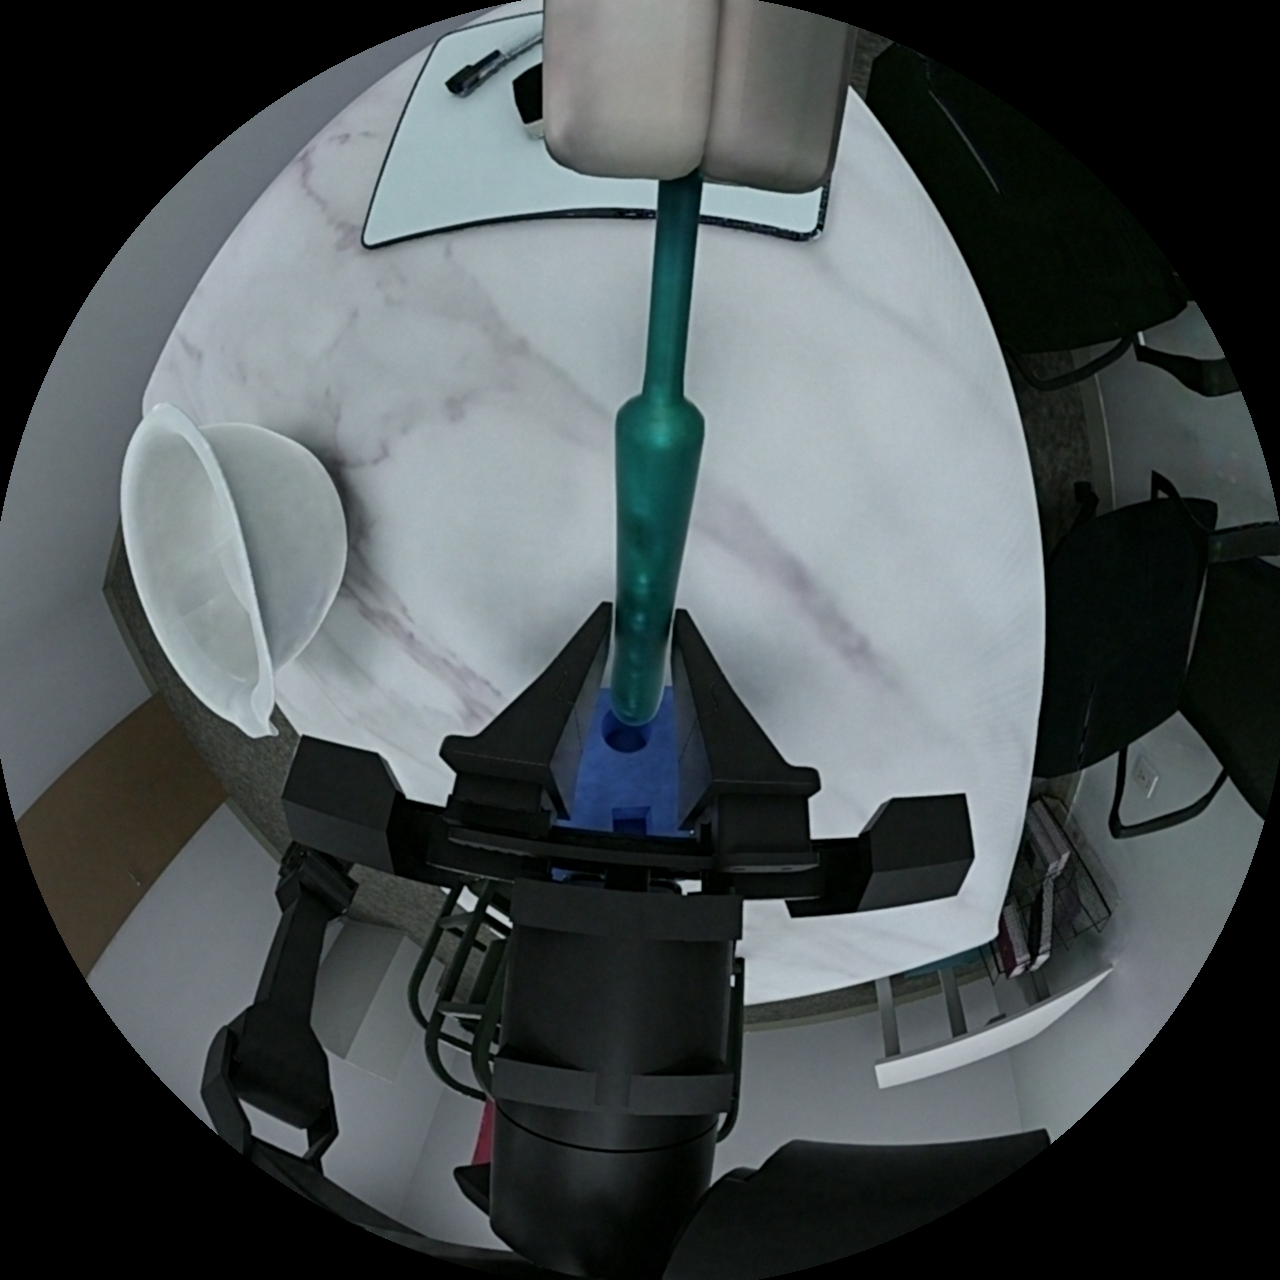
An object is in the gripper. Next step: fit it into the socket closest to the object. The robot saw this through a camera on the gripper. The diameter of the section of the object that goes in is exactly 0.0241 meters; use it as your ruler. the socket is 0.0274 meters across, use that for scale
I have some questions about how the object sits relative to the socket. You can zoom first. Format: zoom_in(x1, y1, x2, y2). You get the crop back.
zoom_in(500, 590, 730, 820)
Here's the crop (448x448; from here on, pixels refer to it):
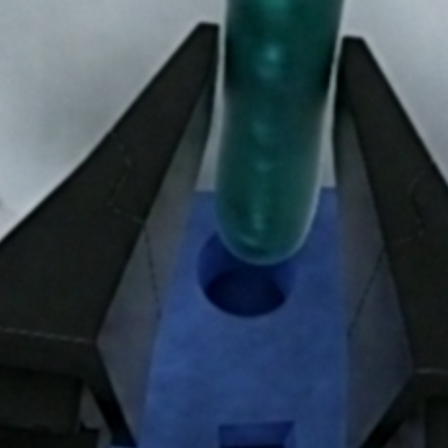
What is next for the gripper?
Shift the object 2.6 mm left and 3.5 mm toward the camera. Then slide it straight in.
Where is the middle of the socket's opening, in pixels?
[246, 269]
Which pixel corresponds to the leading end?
[262, 225]
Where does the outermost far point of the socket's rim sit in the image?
[252, 223]
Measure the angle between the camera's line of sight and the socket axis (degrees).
21°
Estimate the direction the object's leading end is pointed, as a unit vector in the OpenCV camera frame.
[-0.05, 0.54, 0.84]
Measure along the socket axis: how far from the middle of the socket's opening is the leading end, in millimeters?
22.0 mm
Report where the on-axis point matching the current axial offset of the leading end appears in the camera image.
[250, 237]
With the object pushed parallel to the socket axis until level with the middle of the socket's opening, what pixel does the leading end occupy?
[258, 258]
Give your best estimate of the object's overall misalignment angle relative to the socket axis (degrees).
1°
